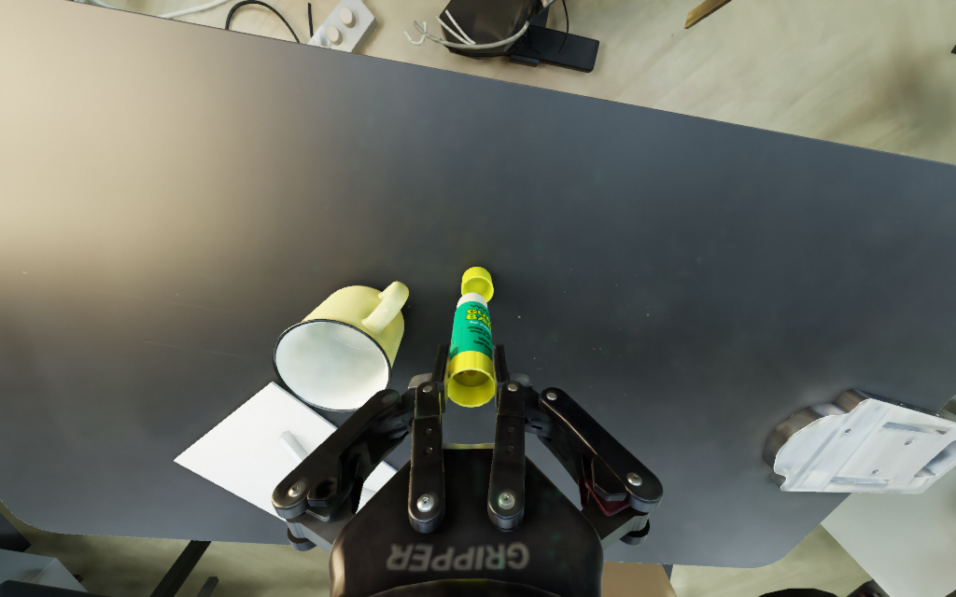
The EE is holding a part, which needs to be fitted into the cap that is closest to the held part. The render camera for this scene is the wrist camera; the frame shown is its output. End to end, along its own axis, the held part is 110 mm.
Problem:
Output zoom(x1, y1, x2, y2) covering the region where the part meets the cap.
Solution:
zoom(400, 250, 540, 390)
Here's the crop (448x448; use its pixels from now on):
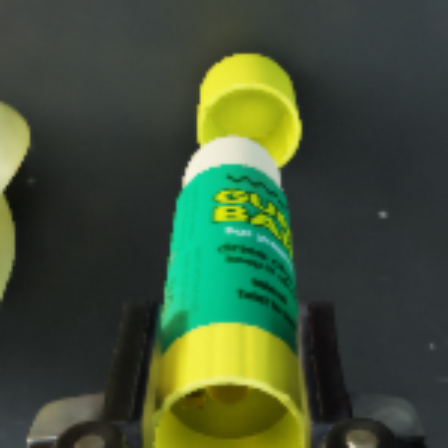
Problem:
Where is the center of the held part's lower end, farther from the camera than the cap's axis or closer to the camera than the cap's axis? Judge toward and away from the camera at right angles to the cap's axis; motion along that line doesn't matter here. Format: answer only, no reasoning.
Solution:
farther
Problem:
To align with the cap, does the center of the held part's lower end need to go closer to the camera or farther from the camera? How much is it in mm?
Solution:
closer, 6.8 mm
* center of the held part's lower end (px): (232, 174)
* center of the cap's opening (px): (248, 131)
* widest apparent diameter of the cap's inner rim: 93 px
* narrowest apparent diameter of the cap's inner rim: 84 px
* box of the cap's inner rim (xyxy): [202, 87, 295, 173]
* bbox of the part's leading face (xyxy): [189, 135, 275, 212]
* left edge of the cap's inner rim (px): (202, 133)
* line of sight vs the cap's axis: 23°
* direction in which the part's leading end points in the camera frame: [-0.01, -0.42, 0.91]
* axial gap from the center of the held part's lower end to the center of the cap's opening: 15.3 mm
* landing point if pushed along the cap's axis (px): (232, 152)
